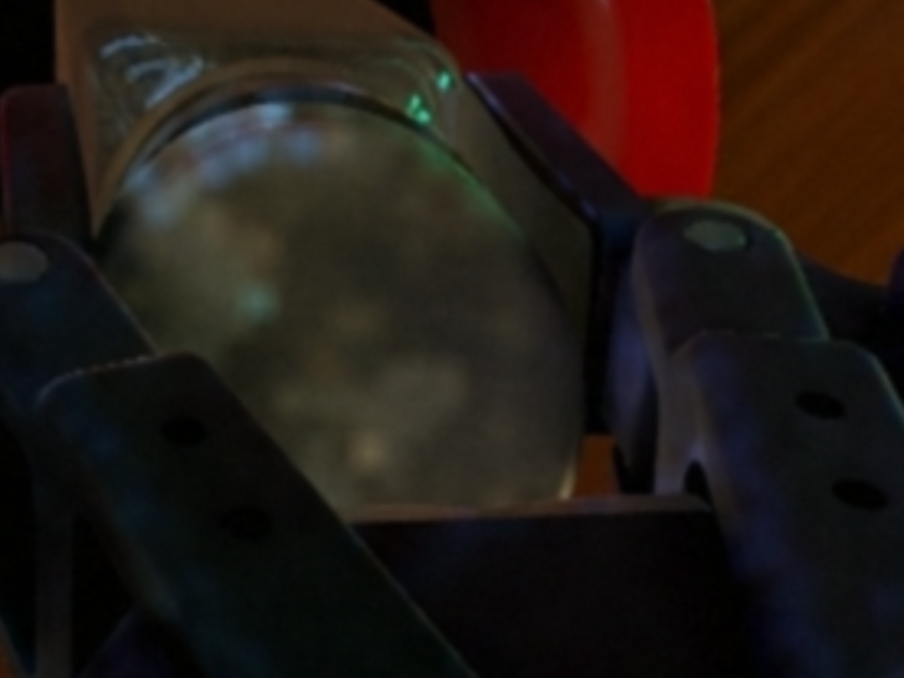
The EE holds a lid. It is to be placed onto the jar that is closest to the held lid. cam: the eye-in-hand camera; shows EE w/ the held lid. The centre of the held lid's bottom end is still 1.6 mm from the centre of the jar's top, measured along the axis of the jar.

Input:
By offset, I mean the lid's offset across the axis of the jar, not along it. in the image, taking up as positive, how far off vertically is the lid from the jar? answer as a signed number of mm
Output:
-3.5 mm
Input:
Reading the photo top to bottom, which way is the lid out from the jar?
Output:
Toward the bottom
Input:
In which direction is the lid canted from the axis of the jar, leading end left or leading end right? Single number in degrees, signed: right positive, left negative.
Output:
0
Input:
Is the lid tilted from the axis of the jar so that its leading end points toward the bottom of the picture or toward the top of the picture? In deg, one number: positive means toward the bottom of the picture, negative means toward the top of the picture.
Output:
4
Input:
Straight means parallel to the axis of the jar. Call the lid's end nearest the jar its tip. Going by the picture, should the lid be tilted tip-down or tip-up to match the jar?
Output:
tip-up
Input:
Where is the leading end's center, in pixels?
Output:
(316, 349)
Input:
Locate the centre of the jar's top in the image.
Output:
(315, 307)
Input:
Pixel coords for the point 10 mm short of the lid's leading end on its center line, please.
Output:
(341, 381)
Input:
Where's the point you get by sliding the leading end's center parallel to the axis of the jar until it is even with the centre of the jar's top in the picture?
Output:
(312, 344)
